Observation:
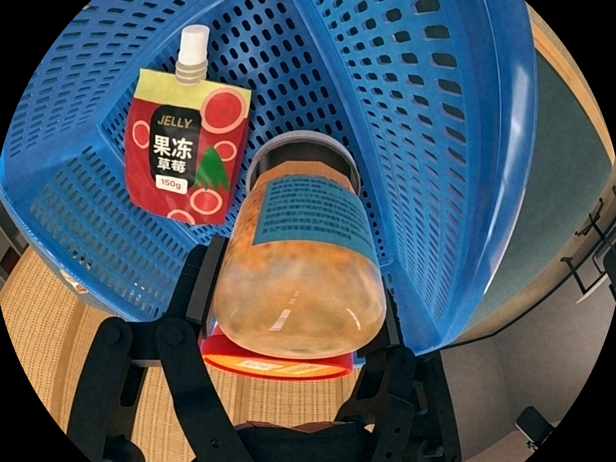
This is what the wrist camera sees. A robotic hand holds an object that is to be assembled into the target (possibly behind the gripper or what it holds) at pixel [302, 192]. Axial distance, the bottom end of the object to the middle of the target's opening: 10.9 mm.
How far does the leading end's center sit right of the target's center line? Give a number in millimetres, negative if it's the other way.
+0.7
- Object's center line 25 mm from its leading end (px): (301, 241)
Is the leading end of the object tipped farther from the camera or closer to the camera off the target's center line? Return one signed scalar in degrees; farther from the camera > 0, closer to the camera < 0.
-1.4
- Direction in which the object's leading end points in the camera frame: [0.01, -0.72, 0.69]
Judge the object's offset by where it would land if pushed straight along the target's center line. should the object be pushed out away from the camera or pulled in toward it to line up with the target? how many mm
pulled in toward the camera, 4.0 mm
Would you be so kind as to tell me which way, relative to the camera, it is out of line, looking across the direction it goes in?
Away from the camera
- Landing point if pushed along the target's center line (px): (303, 197)
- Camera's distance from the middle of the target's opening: 13.1 cm
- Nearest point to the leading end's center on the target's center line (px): (302, 203)
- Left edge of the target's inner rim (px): (249, 190)
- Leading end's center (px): (303, 208)
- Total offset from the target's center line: 4.1 mm
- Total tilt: 1.4 deg
